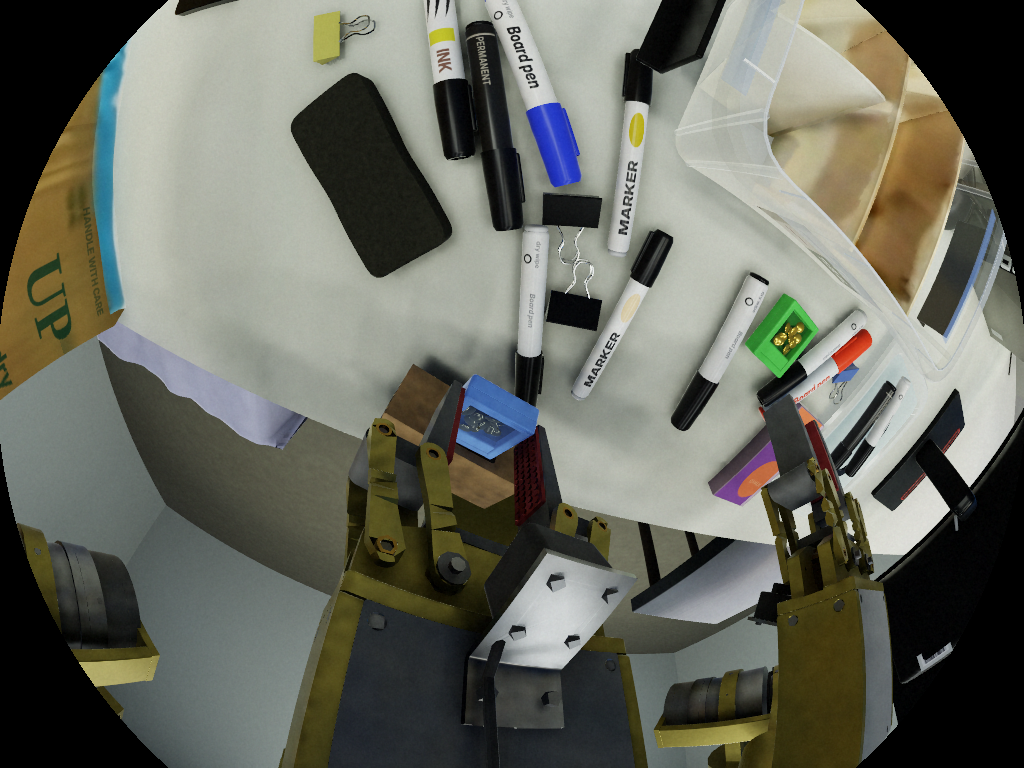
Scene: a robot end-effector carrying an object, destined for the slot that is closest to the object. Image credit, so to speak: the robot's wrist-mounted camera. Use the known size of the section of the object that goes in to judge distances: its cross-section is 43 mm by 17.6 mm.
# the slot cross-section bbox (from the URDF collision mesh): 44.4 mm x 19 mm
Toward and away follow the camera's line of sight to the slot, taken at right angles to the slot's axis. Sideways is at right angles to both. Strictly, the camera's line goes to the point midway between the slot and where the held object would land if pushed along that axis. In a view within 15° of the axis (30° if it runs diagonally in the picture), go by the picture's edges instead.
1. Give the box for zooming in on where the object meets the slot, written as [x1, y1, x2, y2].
[390, 340, 540, 490]
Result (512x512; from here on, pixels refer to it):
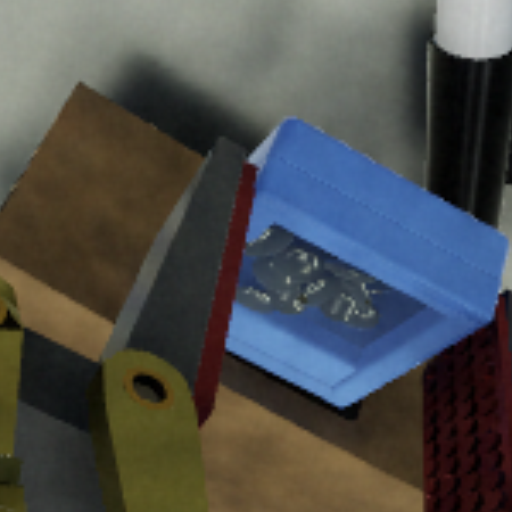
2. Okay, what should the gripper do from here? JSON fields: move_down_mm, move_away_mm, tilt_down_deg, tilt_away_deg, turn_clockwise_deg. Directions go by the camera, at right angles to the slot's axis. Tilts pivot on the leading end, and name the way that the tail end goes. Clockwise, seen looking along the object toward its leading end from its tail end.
{"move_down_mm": 2.8, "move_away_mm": 3.1, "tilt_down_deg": -1, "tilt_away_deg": 8, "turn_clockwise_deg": 1}
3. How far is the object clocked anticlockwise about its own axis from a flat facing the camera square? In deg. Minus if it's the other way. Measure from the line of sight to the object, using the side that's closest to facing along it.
+26.7
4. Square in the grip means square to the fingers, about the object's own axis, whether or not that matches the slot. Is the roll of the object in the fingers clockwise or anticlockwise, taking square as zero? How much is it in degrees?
Clockwise, 0.9°
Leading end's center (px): [259, 325]
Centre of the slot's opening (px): [272, 333]
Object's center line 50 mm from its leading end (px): [381, 226]
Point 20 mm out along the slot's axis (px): [323, 288]
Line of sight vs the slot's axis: 37.7°
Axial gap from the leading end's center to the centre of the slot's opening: 2.7 mm
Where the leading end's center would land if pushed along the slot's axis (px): [252, 330]
